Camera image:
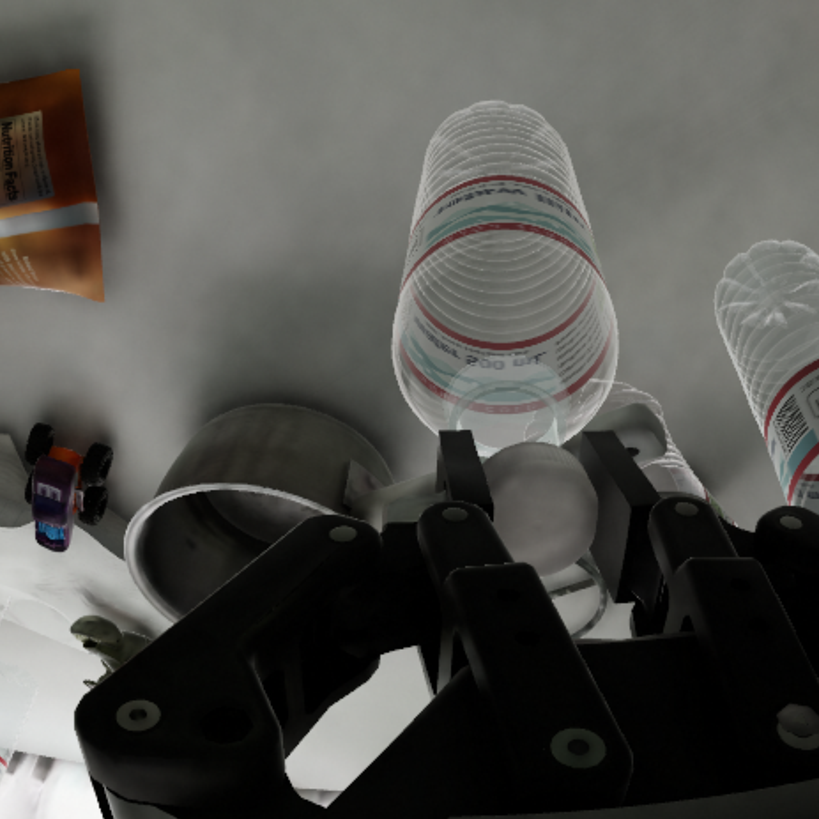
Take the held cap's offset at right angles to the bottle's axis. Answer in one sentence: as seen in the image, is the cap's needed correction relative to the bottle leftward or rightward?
Its needed correction is leftward.
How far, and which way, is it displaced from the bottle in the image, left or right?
4.4 mm right
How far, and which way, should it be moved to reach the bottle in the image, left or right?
4.4 mm left
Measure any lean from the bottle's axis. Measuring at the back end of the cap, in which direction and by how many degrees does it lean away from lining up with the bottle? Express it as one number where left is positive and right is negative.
-9°
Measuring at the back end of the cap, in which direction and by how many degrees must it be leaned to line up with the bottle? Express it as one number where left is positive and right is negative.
+9°
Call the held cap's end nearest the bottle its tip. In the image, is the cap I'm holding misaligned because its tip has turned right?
No
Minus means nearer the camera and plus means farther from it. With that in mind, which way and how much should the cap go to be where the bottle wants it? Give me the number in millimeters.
-0.9 mm
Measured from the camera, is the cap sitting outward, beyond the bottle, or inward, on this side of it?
Outward
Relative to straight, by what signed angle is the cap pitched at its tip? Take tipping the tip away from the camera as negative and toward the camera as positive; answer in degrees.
-18°
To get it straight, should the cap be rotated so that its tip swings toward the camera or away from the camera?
Toward the camera
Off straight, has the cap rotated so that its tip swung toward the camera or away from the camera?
Away from the camera
